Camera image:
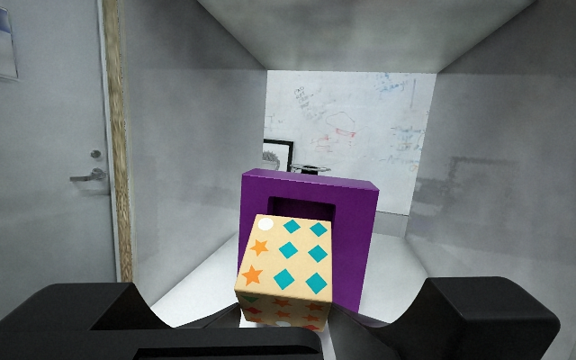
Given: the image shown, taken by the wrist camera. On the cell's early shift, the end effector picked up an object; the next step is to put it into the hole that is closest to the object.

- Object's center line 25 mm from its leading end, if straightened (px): (288, 252)
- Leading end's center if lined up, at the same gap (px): (296, 239)

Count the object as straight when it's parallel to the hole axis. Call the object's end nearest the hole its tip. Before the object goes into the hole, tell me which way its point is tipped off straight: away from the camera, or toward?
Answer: Toward

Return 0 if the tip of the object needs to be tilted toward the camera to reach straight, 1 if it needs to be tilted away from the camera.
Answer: 1
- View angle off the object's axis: 56.0 deg
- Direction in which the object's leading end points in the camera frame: [0.13, -0.65, 0.75]
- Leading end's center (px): (292, 238)

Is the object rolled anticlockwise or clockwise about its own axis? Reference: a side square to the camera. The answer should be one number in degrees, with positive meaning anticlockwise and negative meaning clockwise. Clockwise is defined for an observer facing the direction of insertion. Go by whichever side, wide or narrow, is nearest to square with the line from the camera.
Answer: 3.6

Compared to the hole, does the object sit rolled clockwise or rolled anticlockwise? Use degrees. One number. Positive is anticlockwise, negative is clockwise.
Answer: 0.7

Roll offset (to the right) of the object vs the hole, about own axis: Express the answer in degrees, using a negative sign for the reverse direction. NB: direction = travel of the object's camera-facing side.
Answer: -0.7
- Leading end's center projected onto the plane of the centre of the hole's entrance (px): (295, 230)

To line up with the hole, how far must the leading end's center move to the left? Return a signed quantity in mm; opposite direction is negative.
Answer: -3

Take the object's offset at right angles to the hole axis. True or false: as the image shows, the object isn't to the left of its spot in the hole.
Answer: False
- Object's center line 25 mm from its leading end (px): (289, 266)
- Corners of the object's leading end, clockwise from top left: (256, 212), (331, 220), (323, 259), (262, 252)

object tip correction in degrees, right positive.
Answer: 8.0

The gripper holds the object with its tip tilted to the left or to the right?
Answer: The tip is tilted to the left.
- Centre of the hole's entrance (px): (298, 232)
